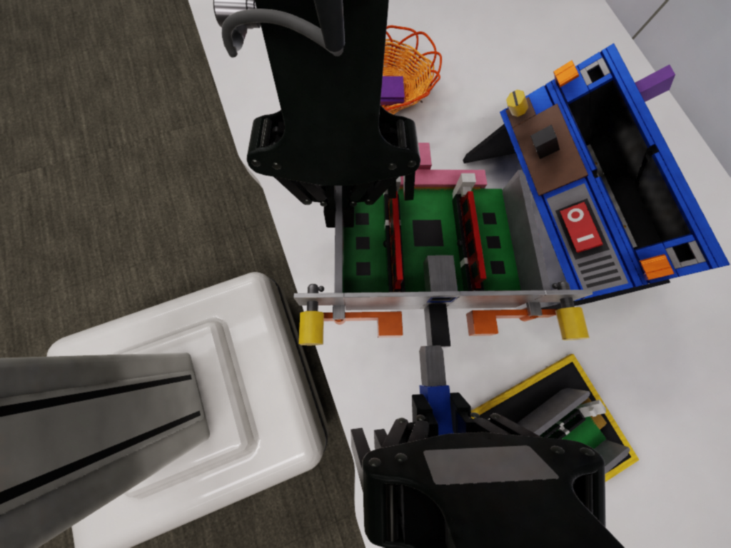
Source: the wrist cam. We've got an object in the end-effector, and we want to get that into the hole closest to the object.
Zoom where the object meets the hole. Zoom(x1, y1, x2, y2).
zoom(350, 260, 500, 410)
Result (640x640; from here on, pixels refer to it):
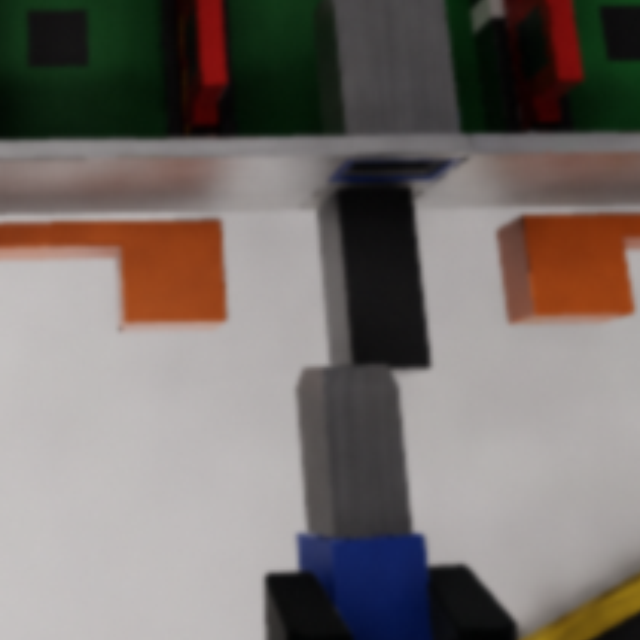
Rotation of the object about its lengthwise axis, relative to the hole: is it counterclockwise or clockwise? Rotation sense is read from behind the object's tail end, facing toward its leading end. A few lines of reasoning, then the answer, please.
Across its leading end, its midline runs from [309, 366] to [379, 364]
Matched to the hole, that would run from [306, 366] to [382, 363]
So it's rolled about 11° clockwise
Final answer: clockwise
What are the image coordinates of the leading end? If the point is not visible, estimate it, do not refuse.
[344, 365]
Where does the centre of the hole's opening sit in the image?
[394, 170]
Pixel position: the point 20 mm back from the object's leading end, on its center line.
[357, 511]
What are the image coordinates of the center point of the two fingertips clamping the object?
[367, 629]
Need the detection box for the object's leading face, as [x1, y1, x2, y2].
[298, 363, 392, 367]
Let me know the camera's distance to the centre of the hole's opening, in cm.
20.2 cm
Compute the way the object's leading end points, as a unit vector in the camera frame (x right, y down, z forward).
[-0.04, -0.97, 0.24]
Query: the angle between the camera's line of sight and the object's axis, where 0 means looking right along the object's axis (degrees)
90
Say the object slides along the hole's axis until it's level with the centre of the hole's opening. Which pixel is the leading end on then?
[328, 175]
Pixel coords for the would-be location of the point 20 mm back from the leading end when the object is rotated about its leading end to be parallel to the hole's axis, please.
[356, 511]
